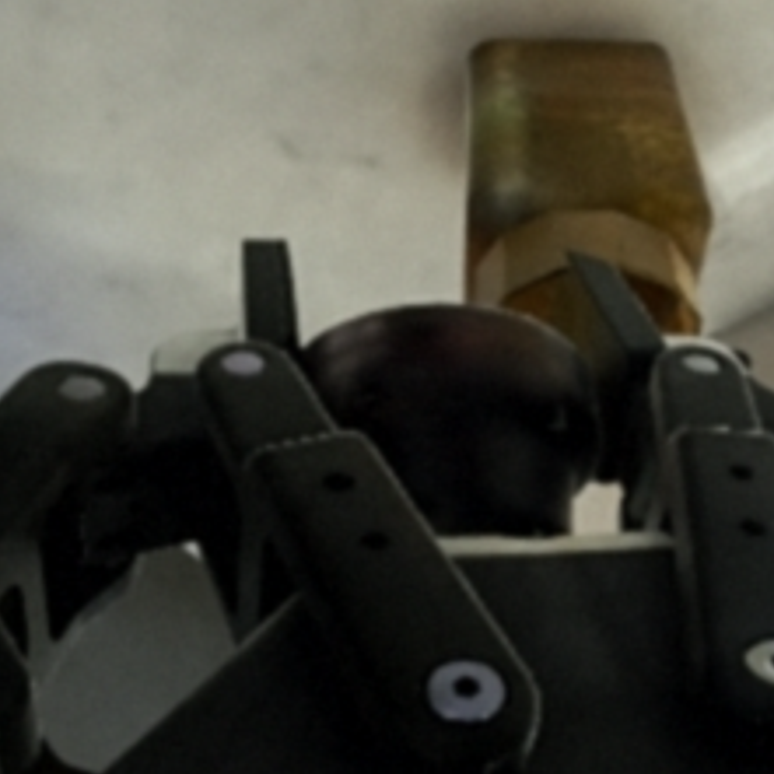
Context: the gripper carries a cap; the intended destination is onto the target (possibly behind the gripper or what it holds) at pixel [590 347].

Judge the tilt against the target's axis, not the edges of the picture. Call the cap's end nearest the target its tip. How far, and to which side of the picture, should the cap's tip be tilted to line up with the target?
3° to the right

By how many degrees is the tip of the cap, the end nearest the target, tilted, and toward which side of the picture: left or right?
3° to the left

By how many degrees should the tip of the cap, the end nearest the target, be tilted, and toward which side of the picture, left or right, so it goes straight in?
3° to the right

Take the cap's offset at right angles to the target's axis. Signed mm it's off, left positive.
24.9 mm

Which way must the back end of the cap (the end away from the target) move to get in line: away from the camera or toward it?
Toward it

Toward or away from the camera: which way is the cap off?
Toward the camera

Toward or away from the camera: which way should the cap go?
Away from the camera

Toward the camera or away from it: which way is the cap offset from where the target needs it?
Toward
